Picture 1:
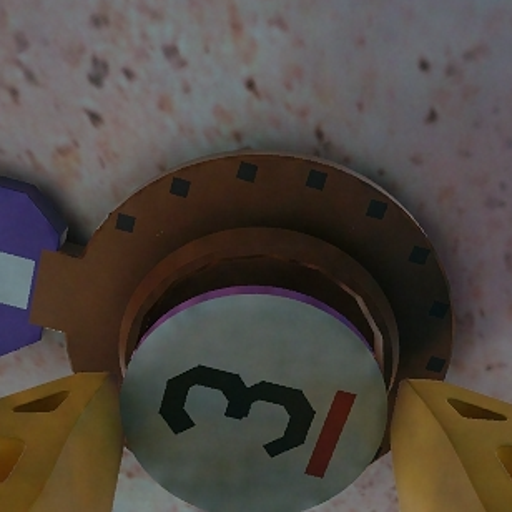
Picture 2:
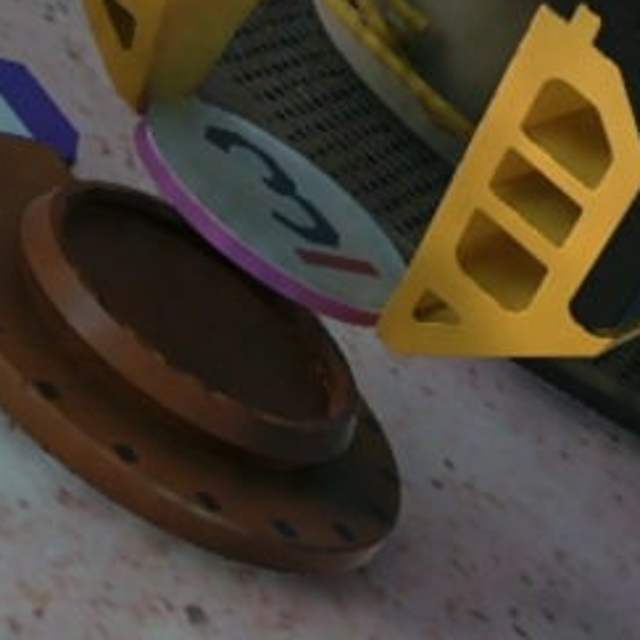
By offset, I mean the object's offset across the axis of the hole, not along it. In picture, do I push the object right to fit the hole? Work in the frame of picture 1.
Yes
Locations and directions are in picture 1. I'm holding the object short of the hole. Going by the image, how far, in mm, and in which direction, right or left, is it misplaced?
0.8 mm, left
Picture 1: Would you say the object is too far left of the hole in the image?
Yes
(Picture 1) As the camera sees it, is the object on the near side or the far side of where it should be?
the near side
